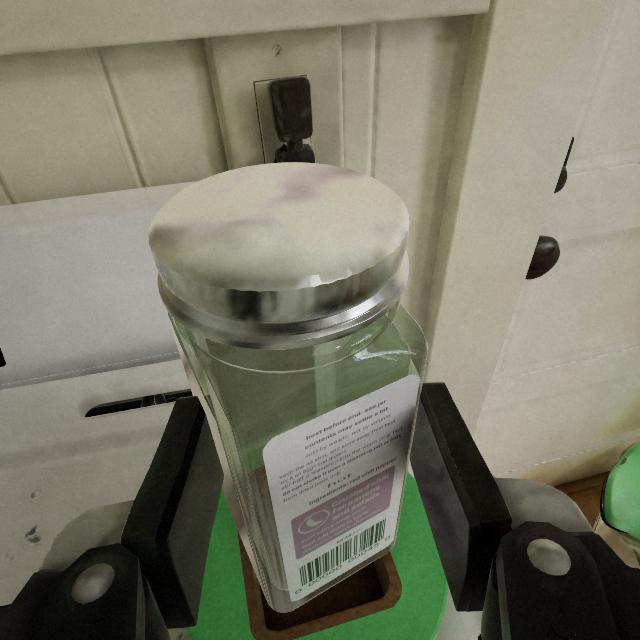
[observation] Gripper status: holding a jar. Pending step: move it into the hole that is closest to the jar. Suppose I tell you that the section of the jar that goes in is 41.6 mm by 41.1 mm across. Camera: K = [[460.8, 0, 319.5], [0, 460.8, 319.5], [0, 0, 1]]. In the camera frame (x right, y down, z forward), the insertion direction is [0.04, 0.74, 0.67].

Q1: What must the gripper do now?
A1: Turn the jar 14 degrees clockwise, as seen from its upper end. Then guide it straight in.
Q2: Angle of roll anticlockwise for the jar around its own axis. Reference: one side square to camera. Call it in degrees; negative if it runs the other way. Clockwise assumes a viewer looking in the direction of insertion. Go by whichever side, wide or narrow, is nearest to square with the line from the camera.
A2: 22
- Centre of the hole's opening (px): (313, 545)
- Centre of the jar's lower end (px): (309, 521)
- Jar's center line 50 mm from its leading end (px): (299, 422)
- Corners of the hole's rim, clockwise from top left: (242, 503), (352, 474), (395, 594), (262, 636)
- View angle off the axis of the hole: 22 degrees
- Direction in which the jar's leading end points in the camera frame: [0.03, 0.76, 0.65]
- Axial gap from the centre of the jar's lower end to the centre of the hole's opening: 17.7 mm
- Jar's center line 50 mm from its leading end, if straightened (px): (297, 426)
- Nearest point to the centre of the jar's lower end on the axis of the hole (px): (310, 521)
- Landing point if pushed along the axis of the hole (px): (312, 545)
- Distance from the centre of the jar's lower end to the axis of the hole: 0.4 mm
